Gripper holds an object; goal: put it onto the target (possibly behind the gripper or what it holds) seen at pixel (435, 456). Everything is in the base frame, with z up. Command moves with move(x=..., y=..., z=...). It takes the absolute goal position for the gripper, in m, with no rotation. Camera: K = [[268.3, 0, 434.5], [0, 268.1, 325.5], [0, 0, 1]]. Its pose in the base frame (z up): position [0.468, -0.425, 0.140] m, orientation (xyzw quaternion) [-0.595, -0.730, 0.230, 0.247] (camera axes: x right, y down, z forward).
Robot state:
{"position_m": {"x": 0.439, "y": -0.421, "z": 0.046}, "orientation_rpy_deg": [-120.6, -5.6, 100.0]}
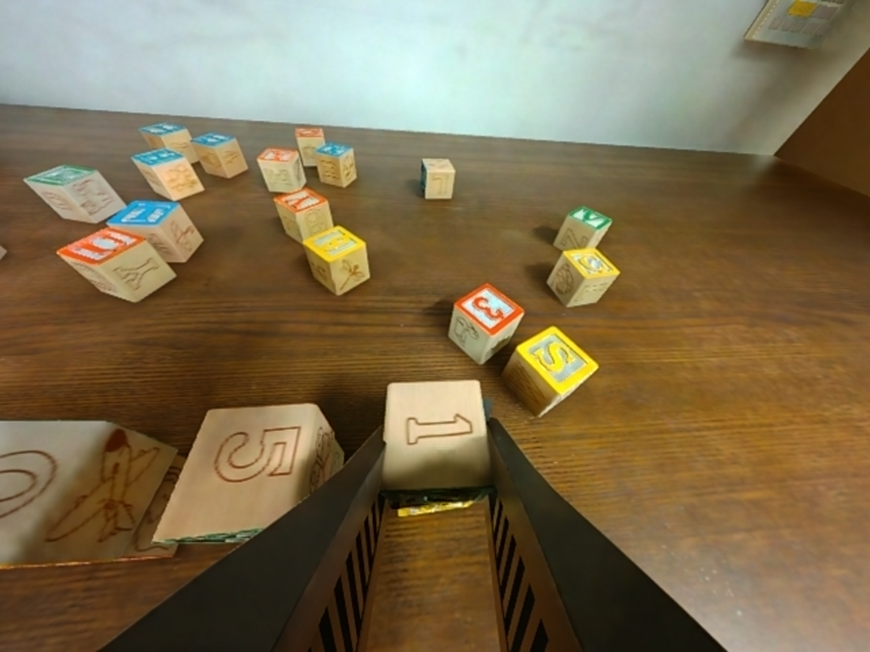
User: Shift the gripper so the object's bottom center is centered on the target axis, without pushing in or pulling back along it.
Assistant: move(x=0.439, y=-0.421, z=0.046)
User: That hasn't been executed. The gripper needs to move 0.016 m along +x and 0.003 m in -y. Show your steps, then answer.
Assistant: Now at {"x": 0.439, "y": -0.421, "z": 0.046}
Move by {"x": 0.016, "y": -0.003, "z": 0.000}
x: 0.439 + 0.016 = 0.455
y: -0.421 - 0.003 = -0.424
z: 0.046 + 0.000 = 0.046
So: move(x=0.455, y=-0.424, z=0.046)
